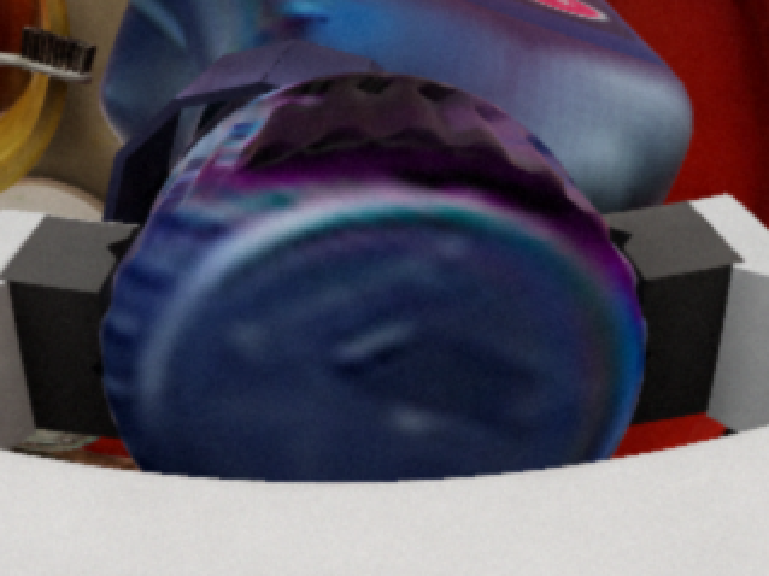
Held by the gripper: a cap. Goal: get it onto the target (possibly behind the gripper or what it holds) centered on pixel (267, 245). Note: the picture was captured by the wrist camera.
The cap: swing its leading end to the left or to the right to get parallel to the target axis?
Right
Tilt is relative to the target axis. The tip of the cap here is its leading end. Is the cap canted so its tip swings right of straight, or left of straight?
Left
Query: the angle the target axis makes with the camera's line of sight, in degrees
29.5°
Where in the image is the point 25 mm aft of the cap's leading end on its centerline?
(376, 385)
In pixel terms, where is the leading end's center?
(368, 282)
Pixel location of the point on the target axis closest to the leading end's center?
(251, 278)
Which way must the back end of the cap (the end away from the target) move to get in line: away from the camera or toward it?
Away from the camera
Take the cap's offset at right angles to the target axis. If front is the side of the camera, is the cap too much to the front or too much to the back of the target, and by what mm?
Too much to the front, 4 mm.
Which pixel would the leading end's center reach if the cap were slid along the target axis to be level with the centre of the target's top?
(375, 248)
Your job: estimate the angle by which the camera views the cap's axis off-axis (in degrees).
21.5°
